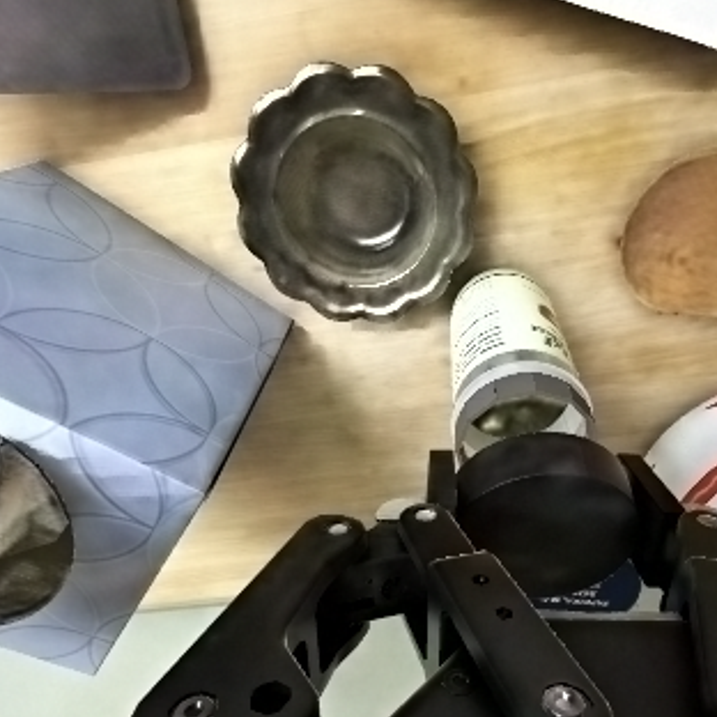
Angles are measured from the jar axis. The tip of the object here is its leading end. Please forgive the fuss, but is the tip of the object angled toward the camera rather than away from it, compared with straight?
Yes
